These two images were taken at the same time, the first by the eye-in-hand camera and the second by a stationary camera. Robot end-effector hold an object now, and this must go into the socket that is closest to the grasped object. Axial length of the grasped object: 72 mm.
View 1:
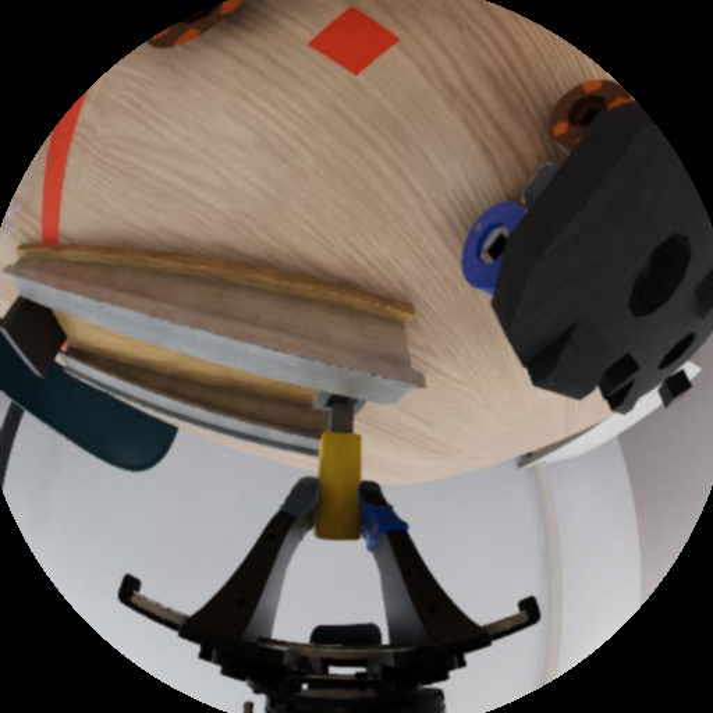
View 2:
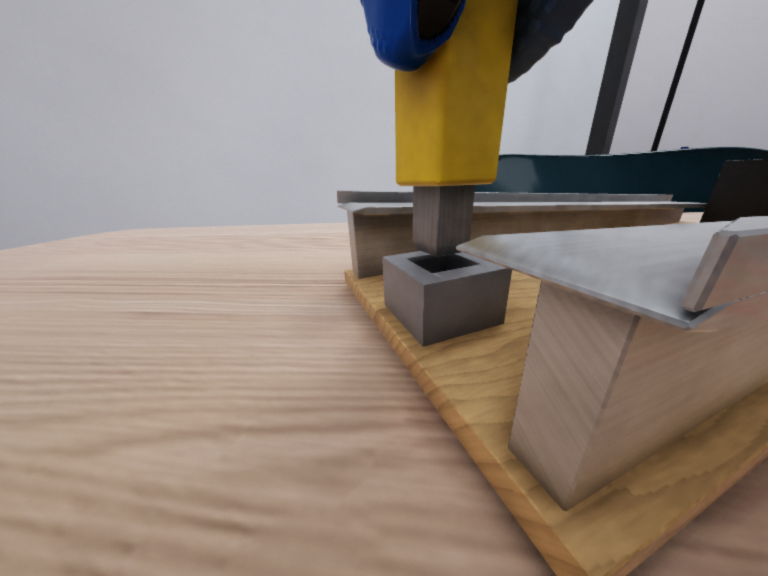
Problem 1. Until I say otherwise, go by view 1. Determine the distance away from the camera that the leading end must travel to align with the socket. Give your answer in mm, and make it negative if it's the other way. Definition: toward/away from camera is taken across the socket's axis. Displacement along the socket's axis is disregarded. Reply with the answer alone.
-0.4

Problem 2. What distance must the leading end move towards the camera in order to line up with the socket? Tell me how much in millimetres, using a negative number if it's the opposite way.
0.4

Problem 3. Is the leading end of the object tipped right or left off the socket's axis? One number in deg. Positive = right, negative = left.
1.2

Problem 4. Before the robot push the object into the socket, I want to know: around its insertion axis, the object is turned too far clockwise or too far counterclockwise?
Too far counterclockwise

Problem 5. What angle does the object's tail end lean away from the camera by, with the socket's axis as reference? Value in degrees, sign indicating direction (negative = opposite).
-0.1

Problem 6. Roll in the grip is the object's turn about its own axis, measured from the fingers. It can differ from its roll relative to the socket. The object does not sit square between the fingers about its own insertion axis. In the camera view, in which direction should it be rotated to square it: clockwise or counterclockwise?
Counterclockwise

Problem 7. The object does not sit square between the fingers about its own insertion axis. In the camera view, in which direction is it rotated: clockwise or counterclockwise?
Clockwise
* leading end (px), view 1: (341, 407)
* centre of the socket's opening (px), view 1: (340, 402)
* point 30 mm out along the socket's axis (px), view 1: (339, 452)
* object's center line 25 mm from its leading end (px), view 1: (339, 449)
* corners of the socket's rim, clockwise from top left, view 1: (331, 394), (357, 398), (349, 409), (325, 405)
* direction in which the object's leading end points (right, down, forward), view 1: [0.02, -0.79, 0.61]
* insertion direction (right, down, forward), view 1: [0.00, -0.79, 0.61]
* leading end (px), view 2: (439, 251)
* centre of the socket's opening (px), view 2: (441, 261)
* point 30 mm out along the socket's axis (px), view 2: (445, 149)
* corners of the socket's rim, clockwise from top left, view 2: (407, 258), (448, 252), (478, 263), (432, 272)
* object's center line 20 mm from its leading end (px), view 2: (443, 178)
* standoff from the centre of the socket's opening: 3.1 mm
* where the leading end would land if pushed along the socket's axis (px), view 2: (439, 261)
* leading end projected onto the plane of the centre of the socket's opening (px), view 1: (341, 402)
